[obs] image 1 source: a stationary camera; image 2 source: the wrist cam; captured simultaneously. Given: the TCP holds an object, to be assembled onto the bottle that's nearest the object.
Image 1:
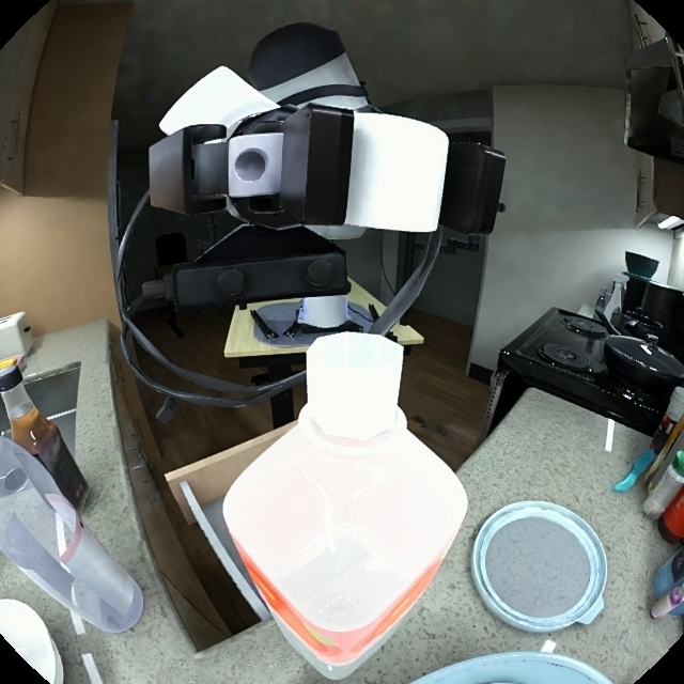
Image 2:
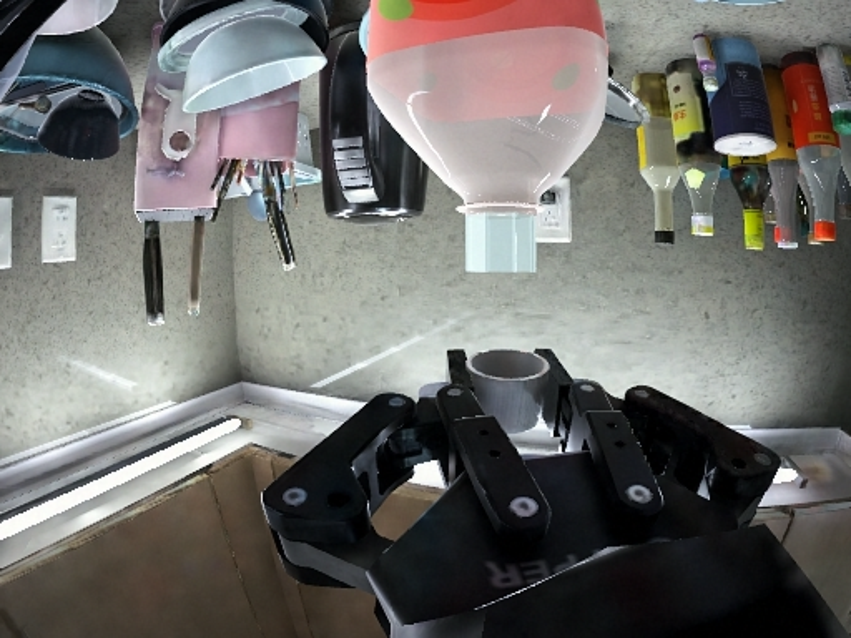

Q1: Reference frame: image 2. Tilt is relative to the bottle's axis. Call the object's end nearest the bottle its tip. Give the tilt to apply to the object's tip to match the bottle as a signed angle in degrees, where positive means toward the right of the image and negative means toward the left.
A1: -1.9°
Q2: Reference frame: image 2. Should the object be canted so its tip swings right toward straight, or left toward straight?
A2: Left
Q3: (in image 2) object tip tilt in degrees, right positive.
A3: 1.9
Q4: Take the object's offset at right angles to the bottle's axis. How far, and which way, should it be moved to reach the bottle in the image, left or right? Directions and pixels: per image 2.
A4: 3.3 mm left
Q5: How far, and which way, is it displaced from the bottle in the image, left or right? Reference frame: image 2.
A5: 3.3 mm right
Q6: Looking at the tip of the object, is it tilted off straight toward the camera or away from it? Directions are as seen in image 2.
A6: Toward
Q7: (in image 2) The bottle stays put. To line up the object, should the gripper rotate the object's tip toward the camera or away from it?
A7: Rotate the tip 8.5° away from the camera.
